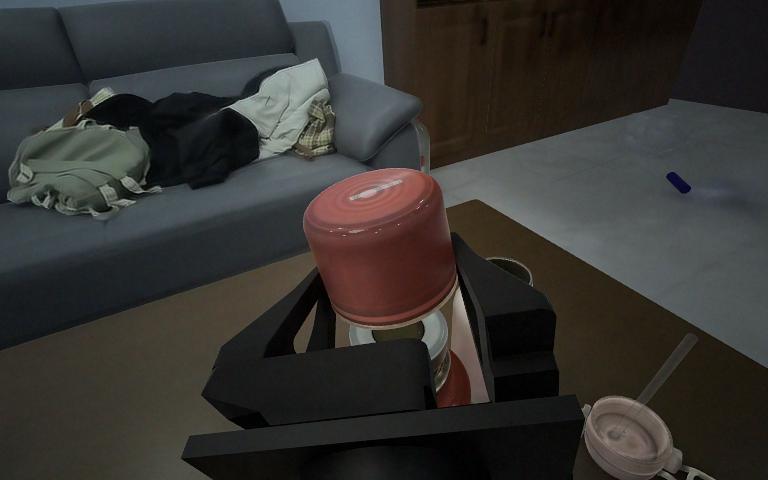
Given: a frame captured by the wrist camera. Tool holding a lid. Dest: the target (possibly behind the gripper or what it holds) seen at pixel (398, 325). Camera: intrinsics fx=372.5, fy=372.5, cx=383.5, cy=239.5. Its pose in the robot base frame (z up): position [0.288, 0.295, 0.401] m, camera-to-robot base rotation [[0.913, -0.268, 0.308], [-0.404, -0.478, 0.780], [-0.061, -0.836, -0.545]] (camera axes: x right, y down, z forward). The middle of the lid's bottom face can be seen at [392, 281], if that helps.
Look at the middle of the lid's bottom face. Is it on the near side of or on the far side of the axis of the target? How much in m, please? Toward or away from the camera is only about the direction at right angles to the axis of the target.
0.006 m to the far side

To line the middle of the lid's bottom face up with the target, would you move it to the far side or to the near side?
near side

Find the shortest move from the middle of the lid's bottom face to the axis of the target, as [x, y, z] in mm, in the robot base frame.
[-1.0, -5.8, 0.0]

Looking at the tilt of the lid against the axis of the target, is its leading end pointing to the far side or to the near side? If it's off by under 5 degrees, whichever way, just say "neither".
neither

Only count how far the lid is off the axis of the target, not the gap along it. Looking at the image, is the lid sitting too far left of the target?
Yes

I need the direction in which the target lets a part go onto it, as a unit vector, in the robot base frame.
[0.00, 0.00, -1.00]

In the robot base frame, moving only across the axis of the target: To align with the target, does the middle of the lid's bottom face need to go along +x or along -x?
-x

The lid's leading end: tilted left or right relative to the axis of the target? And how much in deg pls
9.4 degrees right

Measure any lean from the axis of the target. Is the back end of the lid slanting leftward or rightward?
It slants leftward.

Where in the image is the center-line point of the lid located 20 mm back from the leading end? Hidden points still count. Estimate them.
[383, 248]

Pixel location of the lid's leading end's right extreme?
[456, 269]

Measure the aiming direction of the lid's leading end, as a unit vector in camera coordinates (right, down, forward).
[0.22, 0.83, 0.52]

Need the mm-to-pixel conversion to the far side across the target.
1.4

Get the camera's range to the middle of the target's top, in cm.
19.8 cm

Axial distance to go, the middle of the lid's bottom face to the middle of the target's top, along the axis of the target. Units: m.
0.025 m

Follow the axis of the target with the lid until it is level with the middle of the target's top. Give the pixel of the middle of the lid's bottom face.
[395, 318]
